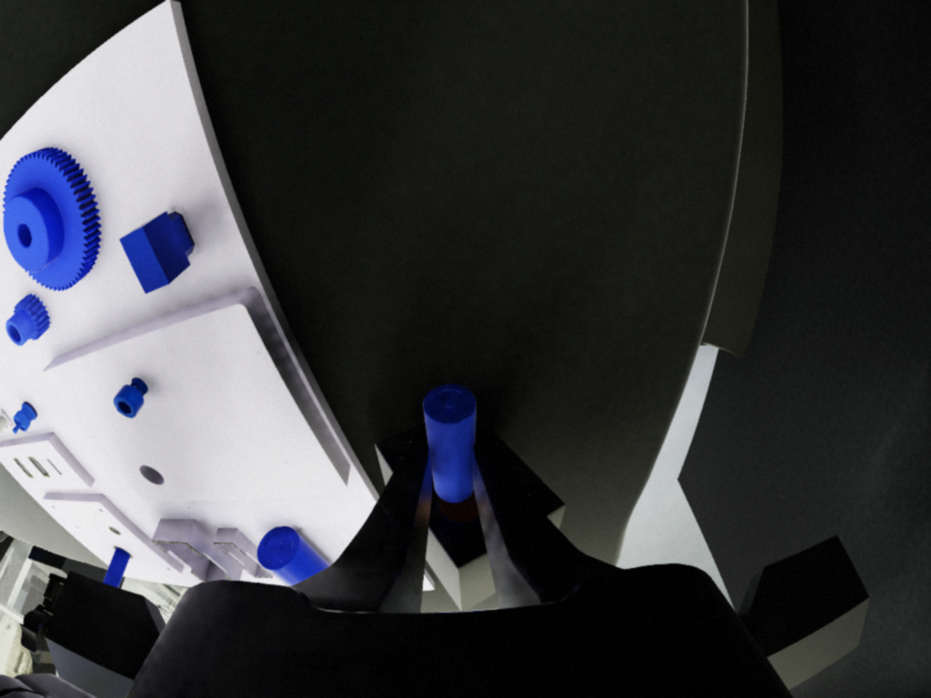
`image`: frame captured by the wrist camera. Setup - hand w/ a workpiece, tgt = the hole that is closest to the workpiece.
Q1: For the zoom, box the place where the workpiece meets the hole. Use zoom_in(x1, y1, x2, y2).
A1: zoom_in(340, 310, 570, 540)
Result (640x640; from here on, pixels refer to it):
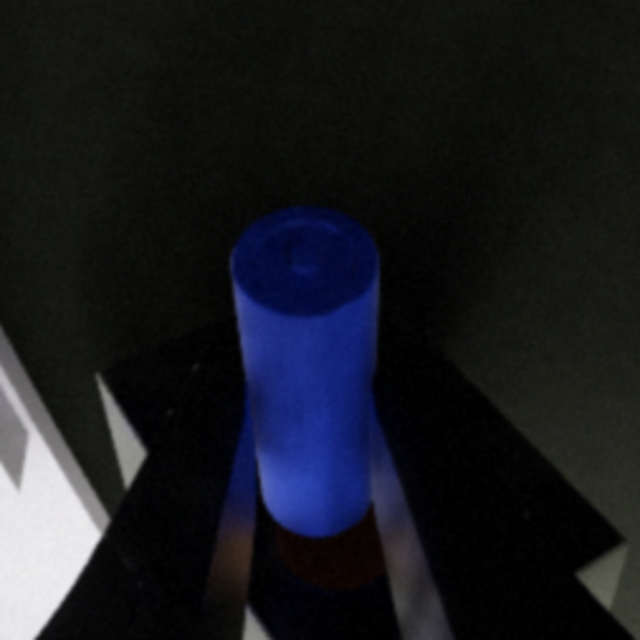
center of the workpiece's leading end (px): [317, 493]
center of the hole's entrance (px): [340, 536]
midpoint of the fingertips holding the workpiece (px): [295, 360]
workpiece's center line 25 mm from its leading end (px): [313, 395]
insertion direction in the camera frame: [0.02, 0.82, 0.57]
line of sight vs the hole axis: 33.8°
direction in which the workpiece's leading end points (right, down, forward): [0.00, 0.72, 0.69]
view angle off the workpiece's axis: 27.2°
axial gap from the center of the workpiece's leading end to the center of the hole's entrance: 2 mm
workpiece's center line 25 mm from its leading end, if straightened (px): [309, 369]
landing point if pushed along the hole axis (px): [318, 502]
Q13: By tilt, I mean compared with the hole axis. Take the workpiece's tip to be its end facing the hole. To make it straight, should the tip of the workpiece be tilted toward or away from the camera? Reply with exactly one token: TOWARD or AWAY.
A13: TOWARD
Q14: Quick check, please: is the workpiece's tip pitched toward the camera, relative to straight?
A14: No
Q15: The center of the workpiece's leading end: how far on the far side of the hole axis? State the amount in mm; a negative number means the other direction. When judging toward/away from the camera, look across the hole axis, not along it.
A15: 6
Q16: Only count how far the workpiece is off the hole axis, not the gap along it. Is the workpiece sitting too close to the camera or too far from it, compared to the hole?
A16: Too far
